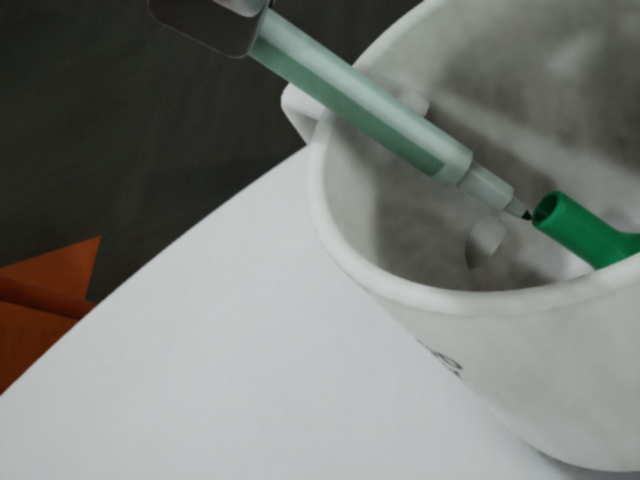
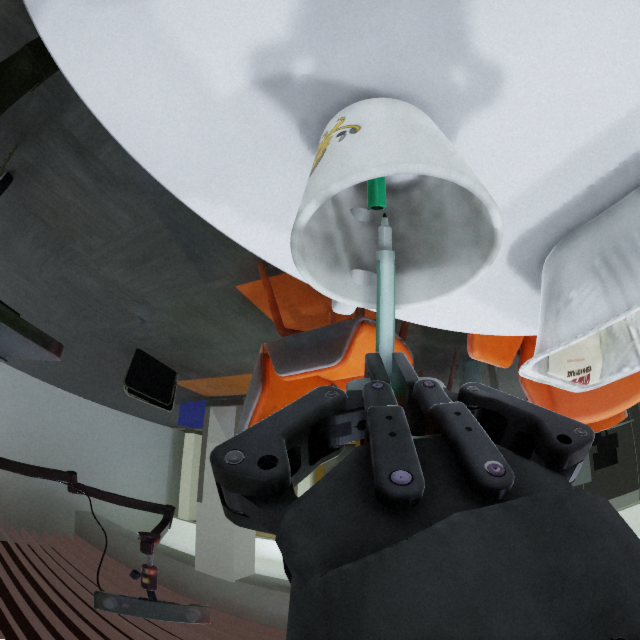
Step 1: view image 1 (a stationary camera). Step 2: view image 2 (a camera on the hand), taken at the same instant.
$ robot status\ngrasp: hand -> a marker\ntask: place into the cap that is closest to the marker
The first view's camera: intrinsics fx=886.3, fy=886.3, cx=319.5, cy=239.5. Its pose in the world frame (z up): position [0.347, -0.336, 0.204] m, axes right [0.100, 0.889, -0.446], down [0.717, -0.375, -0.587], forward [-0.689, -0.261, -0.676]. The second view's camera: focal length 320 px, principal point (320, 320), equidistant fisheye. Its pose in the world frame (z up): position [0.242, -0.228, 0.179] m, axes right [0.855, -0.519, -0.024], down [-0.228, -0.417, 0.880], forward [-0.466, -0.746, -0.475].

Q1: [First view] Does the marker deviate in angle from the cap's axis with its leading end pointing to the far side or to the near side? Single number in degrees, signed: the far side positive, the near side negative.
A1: 0
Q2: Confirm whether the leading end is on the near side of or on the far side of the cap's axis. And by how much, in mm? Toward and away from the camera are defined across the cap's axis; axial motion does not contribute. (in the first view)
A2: 1.9 mm to the near side
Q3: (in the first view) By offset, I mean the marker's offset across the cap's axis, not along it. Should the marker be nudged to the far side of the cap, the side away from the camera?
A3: Yes
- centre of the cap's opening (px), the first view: (546, 208)
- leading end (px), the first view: (531, 219)
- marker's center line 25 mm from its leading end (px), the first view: (445, 160)
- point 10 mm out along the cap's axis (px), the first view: (512, 185)
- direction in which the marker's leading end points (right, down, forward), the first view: [0.82, 0.51, 0.27]
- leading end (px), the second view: (384, 212)
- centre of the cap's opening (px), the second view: (377, 207)
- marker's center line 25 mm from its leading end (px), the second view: (385, 258)
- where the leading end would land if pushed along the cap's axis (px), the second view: (384, 208)
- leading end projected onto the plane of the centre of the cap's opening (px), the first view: (539, 224)
